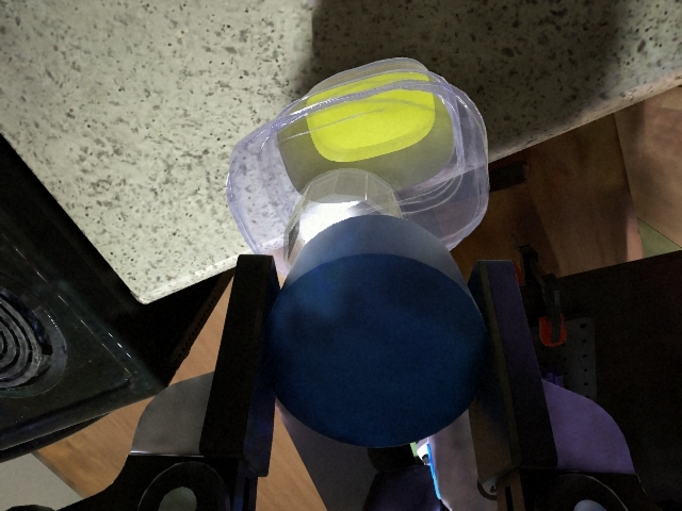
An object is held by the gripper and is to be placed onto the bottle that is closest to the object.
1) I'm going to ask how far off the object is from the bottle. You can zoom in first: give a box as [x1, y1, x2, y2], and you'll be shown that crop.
[160, 120, 510, 470]
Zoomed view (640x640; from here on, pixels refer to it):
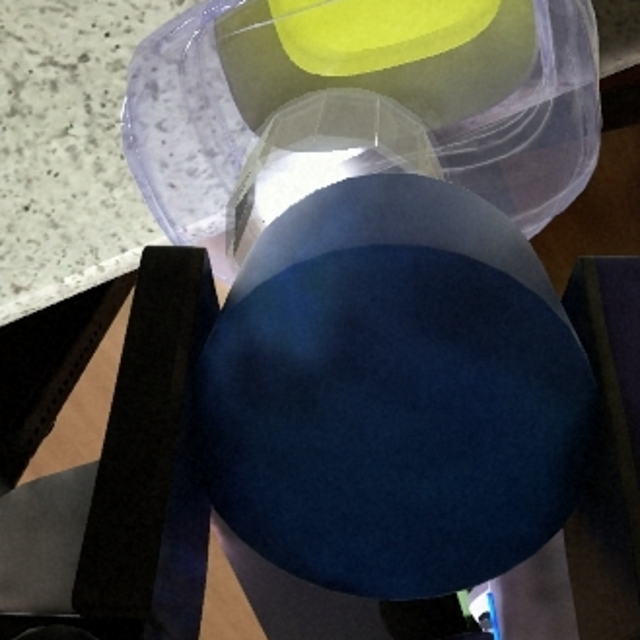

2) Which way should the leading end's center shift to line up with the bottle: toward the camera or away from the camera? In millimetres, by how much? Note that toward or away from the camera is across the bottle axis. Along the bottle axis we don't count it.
away, 0.4 mm

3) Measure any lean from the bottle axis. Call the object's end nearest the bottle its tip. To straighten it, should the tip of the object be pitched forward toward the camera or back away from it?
The tip should be pitched forward toward the camera.

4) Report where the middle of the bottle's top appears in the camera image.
[336, 242]

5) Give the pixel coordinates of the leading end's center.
[389, 323]

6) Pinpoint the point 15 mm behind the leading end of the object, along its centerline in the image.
[390, 384]

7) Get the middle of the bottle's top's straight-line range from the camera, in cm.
12.2 cm

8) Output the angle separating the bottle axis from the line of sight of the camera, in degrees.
28 degrees

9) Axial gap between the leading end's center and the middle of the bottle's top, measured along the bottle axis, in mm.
22.7 mm

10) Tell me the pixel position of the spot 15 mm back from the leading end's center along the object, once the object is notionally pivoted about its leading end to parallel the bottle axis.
[389, 396]
